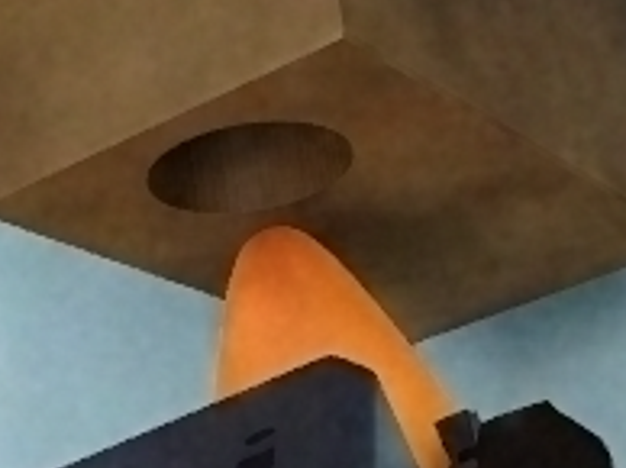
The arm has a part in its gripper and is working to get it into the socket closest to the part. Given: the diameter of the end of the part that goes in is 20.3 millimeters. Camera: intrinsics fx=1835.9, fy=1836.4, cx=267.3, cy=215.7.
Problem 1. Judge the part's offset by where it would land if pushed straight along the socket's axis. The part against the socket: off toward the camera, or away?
away
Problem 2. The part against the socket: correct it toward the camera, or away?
toward the camera
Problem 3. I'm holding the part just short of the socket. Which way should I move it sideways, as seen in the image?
Left.
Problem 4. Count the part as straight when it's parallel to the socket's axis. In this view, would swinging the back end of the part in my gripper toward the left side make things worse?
No
